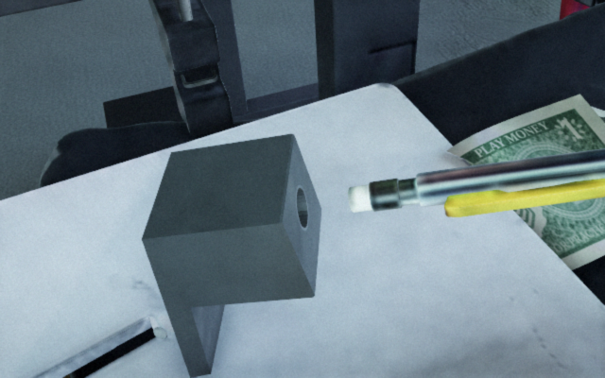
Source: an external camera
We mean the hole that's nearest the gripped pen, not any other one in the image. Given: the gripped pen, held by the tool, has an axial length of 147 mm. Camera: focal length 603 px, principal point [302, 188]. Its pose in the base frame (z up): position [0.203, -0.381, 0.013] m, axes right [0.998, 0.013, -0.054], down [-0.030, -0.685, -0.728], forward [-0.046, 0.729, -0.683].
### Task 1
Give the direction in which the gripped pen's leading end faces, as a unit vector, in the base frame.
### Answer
[-0.97, 0.08, -0.22]
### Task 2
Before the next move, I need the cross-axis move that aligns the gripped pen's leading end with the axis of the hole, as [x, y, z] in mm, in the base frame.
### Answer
[0.4, 0.9, -1.6]
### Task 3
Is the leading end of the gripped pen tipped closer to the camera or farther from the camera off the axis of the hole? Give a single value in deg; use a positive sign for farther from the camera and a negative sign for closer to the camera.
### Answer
0
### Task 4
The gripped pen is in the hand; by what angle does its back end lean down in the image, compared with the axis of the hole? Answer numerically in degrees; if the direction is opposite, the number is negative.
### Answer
-1
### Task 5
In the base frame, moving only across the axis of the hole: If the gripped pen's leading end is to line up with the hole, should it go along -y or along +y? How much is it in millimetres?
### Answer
+y, 0.9 mm
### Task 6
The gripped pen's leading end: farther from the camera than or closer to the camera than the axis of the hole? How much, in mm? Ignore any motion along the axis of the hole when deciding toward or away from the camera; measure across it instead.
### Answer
closer, 1.8 mm
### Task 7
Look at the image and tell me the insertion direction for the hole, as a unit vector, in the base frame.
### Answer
[-0.97, 0.08, -0.21]
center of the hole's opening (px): [302, 207]
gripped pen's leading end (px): [350, 199]
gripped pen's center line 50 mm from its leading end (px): [571, 170]
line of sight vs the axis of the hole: 75 degrees
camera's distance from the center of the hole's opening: 15.1 cm
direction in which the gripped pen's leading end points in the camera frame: [-0.96, 0.13, 0.25]
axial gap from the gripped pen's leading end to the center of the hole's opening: 12.6 mm
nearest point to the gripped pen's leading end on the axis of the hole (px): [351, 201]
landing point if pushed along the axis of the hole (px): [300, 206]
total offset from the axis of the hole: 1.9 mm
